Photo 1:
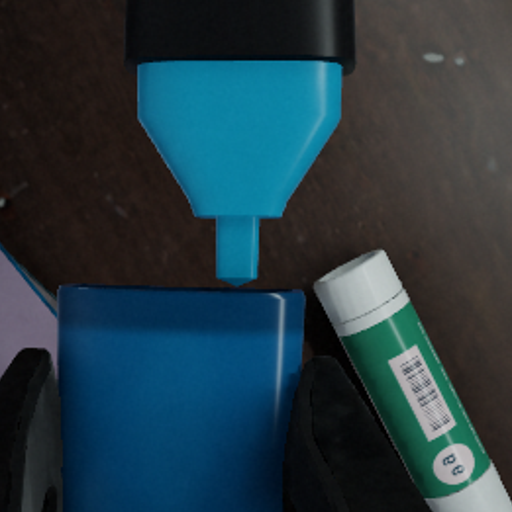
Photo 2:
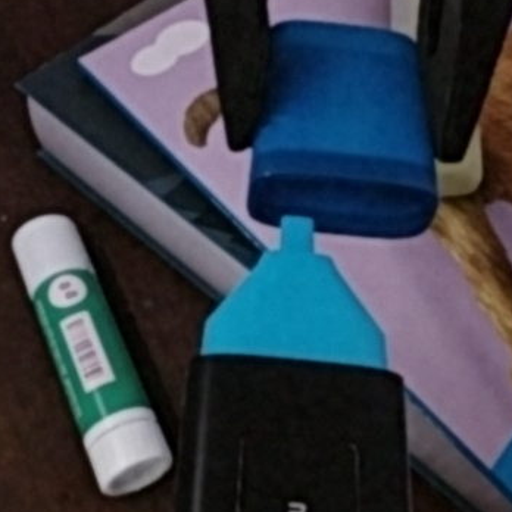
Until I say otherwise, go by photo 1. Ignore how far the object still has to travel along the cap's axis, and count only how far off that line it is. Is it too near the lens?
No

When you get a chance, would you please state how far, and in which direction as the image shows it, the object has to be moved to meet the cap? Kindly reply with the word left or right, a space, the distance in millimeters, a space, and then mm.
left 6 mm

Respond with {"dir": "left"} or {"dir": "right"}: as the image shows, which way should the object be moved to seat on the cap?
{"dir": "left"}
